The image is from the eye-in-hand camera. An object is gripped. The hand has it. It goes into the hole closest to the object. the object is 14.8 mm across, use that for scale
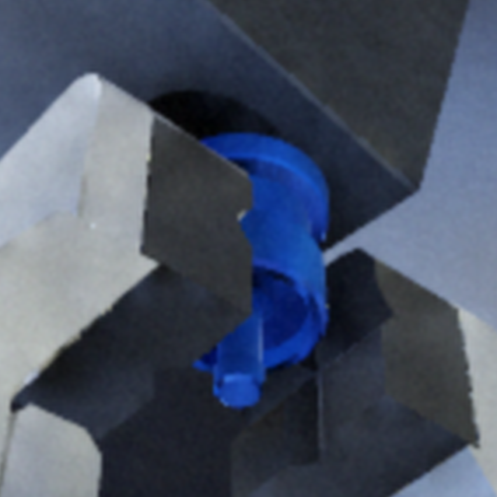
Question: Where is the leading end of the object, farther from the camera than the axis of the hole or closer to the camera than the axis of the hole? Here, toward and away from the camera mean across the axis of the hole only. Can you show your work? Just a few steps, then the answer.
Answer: Leading end at (243, 195), hole at (209, 164)
Gap along the axis ≈ 3.3 mm
Pushed straight in, it lands at (252, 171)
Its miss has a component of 10.9 px closer to the camera
Scale that way ≈ 8.41 px/mm
Offset = 10.9 / 8.41 = 1.3 mm
=> closer
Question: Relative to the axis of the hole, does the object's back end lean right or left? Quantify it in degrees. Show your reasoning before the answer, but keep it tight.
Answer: Leading end at (243, 195)
20 mm back along its center line: (238, 371)
If it were straight, that would be at (174, 362)
The difference has a component of 62.1 px right
At about 13.24 px/mm, that's 62.1 / 13.24 = 4.7 mm
Its back end leans asin(4.7 / 20) = 14° that way, so its leading end points left
=> 14° right
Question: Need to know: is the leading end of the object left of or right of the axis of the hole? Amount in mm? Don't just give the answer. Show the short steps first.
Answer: Leading end at (243, 195), hole at (209, 164)
Gap along the axis ≈ 3.3 mm
Pushed straight in, it lands at (252, 171)
Its miss has a component of 42.3 px right
Scale that way ≈ 11.36 px/mm
Offset = 42.3 / 11.36 = 3.7 mm
=> 3.7 mm right
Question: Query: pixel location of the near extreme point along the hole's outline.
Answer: (236, 99)
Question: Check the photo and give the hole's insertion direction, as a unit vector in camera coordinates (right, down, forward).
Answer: [0.24, -0.63, 0.74]
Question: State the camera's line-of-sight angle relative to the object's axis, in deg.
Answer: 42
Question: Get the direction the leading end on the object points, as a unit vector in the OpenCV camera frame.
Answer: [0.00, -0.66, 0.75]
